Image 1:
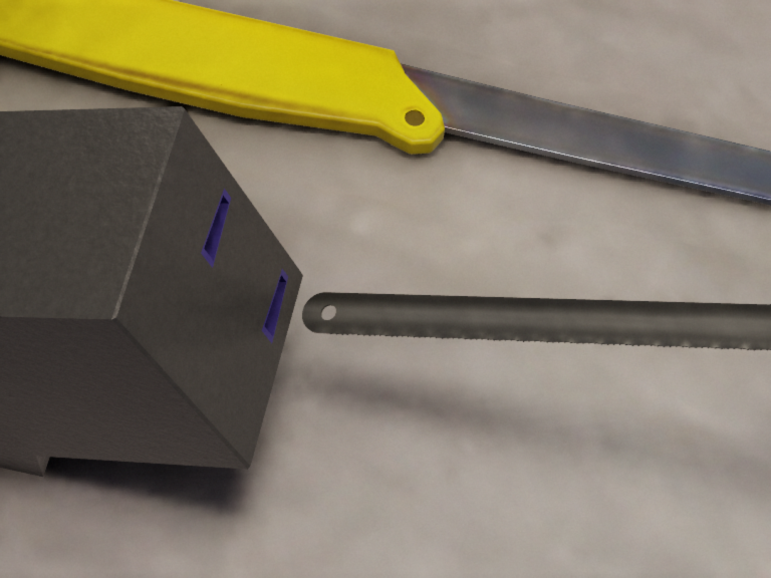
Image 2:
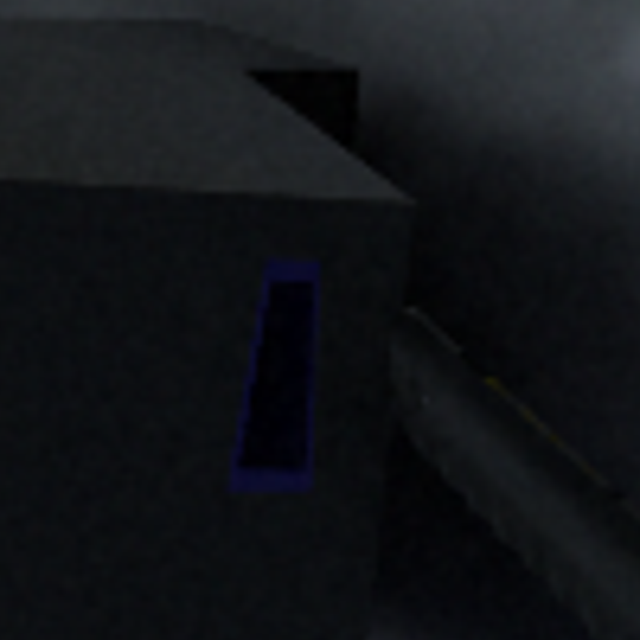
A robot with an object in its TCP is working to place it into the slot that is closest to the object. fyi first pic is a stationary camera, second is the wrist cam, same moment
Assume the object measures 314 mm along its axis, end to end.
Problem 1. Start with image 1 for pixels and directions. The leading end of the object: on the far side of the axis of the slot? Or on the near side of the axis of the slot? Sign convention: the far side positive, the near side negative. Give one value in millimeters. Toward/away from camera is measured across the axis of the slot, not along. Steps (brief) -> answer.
Image 1: leading end at x=303, y=311, slot at x=277, y=305
Image 2: leading end at x=395, y=359, slot at x=288, y=376
Let g be the gap along the axis, d the offset away from image 1's camera, and s the offset downward in image 1
s ≈ 1.3 mm
In image 1 it looks 6.2 mm out along the axis: 0.89 g + 0.45 d = 6.2
In image 2 it looks 6.5 mm across the axis (right is positive): 0.96 d - 0.28 s = 6.5
Solving: g = 3.4 mm, d = 7.2 mm
Final answer: 7.2
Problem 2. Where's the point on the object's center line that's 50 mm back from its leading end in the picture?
x=501, y=318
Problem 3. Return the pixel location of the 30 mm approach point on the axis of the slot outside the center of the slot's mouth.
x=394, y=308
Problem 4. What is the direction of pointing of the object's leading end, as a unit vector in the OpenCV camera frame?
[-0.92, -0.02, 0.40]
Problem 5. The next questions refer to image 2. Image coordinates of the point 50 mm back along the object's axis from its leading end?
x=618, y=576
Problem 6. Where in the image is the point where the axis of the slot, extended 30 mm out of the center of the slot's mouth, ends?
x=399, y=493
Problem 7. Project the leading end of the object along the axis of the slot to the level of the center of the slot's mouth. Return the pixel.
x=383, y=348
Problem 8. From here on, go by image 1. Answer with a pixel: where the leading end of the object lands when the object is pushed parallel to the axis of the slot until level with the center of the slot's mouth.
x=290, y=311
